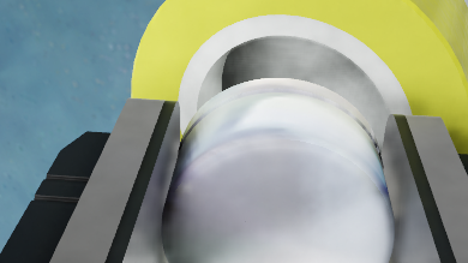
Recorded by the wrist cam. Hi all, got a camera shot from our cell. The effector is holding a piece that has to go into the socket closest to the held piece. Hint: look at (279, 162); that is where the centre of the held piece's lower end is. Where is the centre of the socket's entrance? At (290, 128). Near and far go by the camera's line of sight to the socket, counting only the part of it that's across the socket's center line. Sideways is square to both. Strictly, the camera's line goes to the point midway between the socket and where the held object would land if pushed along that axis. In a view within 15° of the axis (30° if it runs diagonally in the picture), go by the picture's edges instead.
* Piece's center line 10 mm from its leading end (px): (278, 200)
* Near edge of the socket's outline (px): (335, 47)
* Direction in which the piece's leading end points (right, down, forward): [0.02, -0.36, 0.93]
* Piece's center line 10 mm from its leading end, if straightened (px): (259, 199)
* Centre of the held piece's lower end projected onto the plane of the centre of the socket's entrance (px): (289, 144)

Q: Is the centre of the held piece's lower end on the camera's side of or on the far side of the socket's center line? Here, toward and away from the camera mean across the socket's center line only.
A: Far side

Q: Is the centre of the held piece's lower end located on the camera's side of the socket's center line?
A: No

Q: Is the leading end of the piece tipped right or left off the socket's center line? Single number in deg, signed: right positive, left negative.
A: -14

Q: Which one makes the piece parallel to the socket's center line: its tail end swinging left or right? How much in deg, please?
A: 14° left

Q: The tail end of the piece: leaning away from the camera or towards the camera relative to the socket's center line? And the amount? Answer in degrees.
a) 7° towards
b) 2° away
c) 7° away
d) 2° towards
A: a

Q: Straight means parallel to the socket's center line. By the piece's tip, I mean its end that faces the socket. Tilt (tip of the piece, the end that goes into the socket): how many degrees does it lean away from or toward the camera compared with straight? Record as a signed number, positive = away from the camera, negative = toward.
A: 7°
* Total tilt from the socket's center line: 15°
